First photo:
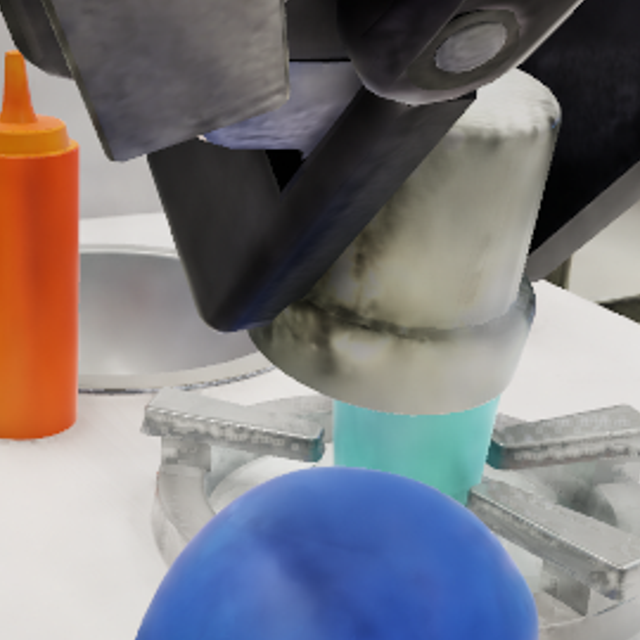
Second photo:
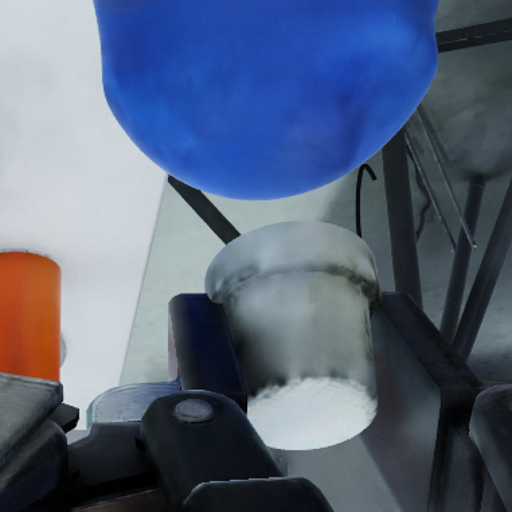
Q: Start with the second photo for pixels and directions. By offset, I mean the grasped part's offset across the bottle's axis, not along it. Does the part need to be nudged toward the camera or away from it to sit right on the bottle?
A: Away from it

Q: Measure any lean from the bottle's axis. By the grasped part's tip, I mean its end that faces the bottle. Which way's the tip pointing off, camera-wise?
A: Away from the camera.

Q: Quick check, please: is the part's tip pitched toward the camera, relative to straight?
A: No

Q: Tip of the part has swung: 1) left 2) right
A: 1

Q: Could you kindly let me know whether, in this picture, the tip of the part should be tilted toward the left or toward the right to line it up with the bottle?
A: The tip should be tilted toward the right.
